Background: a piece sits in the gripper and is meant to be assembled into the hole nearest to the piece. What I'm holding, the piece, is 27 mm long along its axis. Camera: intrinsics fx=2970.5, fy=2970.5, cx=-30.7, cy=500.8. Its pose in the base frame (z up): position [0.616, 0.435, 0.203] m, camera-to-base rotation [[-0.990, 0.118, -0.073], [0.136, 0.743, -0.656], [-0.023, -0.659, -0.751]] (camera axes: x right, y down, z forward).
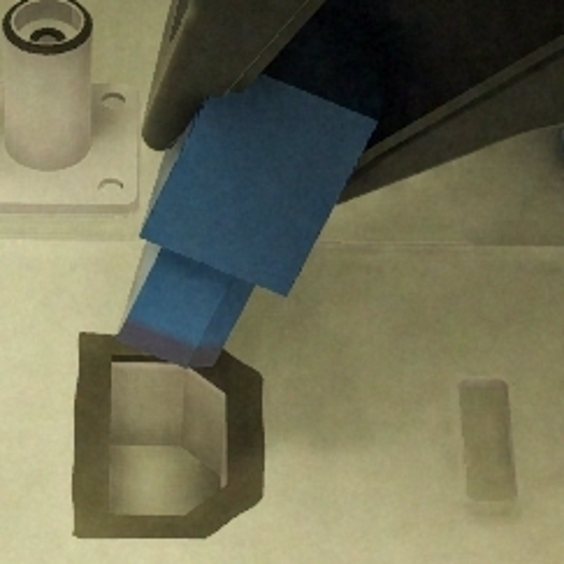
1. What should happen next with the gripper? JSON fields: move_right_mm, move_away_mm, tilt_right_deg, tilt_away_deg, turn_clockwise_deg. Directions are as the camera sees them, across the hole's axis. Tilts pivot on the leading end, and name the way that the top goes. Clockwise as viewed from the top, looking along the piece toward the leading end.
{"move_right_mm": -0.2, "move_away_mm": 0.1, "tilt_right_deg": -21, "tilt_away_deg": -14, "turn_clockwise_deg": 0}
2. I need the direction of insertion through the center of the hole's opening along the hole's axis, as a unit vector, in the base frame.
[0.00, 0.00, -1.00]
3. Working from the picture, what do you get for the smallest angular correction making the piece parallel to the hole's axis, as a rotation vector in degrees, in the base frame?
[-9, 23, 0]
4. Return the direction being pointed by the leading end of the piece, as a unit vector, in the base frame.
[0.39, 0.15, -0.91]
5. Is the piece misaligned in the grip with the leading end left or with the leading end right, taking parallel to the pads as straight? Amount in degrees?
Left, 1°
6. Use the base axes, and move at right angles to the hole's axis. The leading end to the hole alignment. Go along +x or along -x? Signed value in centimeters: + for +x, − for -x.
0.02
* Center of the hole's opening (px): (168, 433)
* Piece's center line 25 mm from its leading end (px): (301, 52)
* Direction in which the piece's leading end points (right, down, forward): [-0.35, 0.76, 0.55]
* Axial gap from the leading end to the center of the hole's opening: 1.49 cm
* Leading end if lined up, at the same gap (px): (173, 310)
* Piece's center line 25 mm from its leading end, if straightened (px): (185, 75)
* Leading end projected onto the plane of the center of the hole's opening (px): (170, 435)
